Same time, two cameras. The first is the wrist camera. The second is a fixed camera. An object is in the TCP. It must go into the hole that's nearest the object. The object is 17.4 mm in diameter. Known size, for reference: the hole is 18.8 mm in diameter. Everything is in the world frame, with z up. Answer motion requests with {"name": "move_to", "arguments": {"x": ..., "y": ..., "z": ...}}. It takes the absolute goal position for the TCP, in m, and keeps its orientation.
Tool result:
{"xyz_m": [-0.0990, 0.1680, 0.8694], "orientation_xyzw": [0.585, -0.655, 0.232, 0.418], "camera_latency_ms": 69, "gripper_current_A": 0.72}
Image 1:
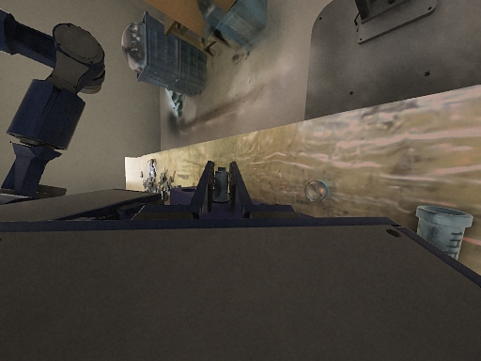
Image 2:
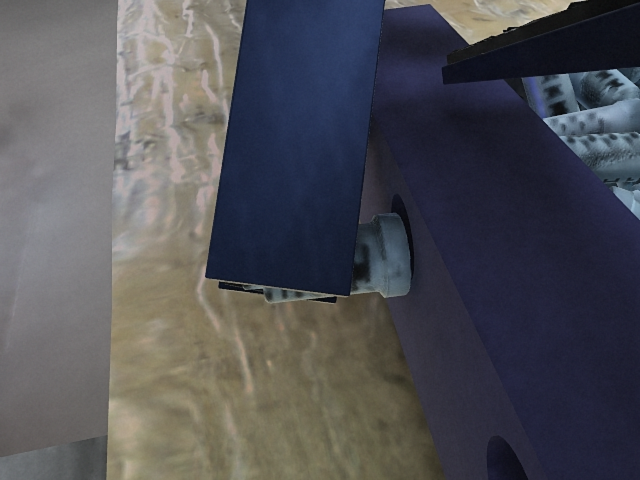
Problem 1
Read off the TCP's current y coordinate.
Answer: 0.1680
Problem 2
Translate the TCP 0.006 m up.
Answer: {"name": "move_to", "arguments": {"x": -0.0990, "y": 0.1680, "z": 0.8754}}
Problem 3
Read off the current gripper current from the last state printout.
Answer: 0.72 A
